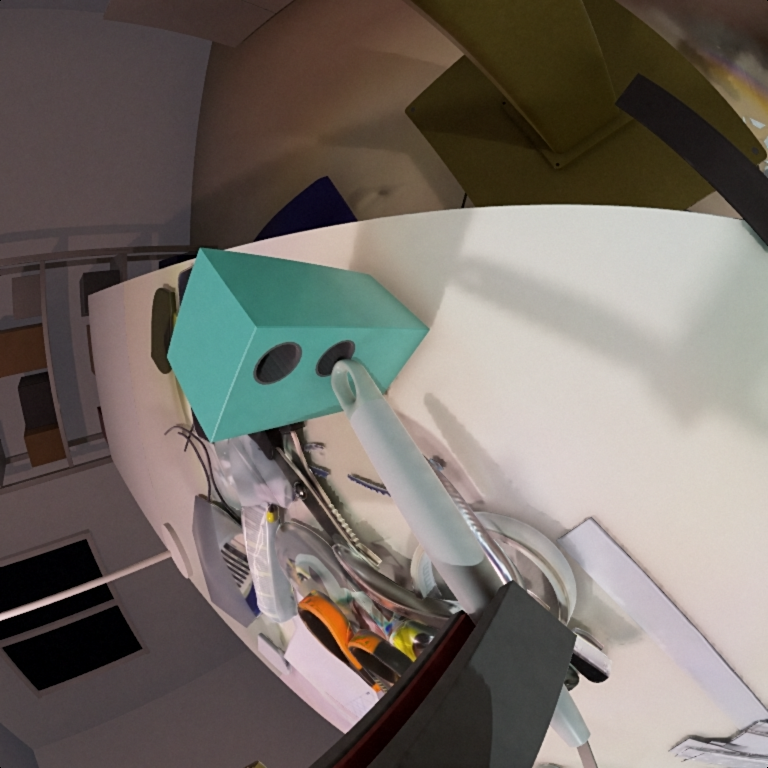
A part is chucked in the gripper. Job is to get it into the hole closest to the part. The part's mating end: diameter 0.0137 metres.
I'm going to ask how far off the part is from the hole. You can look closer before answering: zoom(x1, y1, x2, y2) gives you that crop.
zoom(290, 320, 440, 470)
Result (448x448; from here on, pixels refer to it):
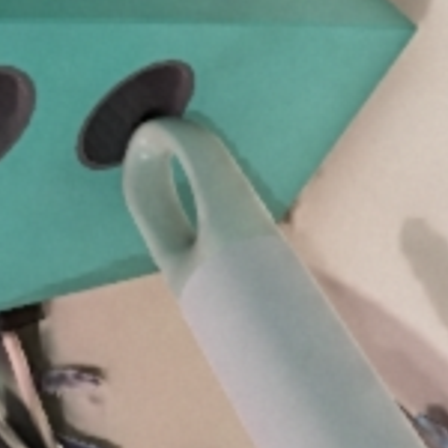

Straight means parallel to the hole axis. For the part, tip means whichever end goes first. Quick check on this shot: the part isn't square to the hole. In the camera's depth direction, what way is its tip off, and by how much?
Away from the camera, 15°

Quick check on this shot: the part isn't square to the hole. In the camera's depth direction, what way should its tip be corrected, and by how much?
Toward the camera, 15°

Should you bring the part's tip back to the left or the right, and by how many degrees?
The left, 8°

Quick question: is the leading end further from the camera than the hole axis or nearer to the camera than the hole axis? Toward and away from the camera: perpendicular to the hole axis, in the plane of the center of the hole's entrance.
further
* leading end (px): [149, 134]
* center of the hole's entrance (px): [136, 116]
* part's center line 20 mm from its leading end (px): [219, 251]
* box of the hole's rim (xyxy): [82, 65, 188, 164]
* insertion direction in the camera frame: [-0.63, -0.69, 0.36]
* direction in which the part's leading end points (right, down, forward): [-0.45, -0.66, 0.60]
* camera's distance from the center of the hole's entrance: 13.2 cm
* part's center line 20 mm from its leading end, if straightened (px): [254, 253]
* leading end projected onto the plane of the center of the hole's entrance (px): [140, 123]
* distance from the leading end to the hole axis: 1.9 mm
